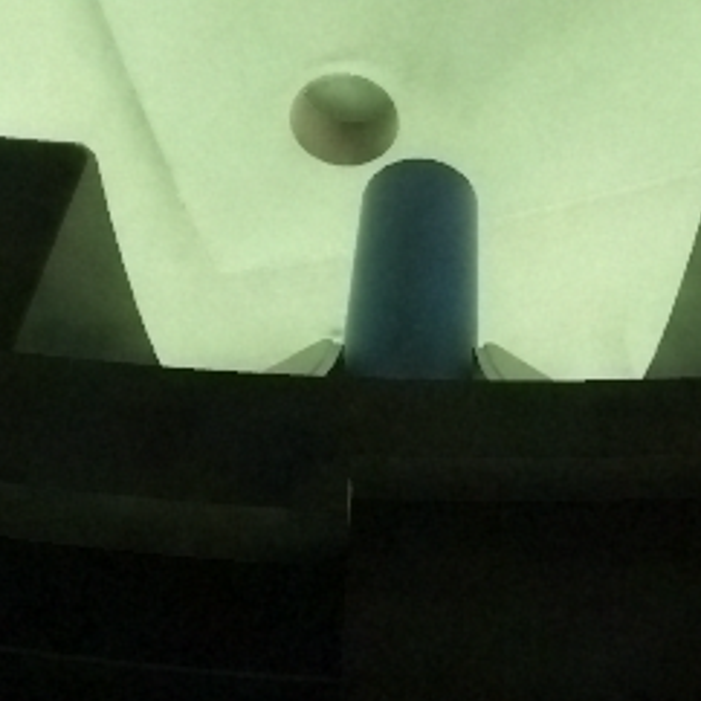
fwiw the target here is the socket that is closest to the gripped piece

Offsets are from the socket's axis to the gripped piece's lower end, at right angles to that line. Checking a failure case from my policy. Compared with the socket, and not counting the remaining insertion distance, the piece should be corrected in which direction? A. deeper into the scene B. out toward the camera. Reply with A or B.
A
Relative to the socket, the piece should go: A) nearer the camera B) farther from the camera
B
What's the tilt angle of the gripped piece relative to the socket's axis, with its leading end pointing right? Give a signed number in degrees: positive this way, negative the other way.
0
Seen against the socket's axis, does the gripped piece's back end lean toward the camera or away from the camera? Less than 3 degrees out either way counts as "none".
none
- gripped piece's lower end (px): (419, 205)
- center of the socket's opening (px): (343, 121)
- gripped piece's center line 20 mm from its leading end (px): (414, 291)
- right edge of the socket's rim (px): (398, 127)
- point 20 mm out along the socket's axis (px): (332, 192)
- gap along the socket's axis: 27 mm
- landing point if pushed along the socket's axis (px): (426, 108)
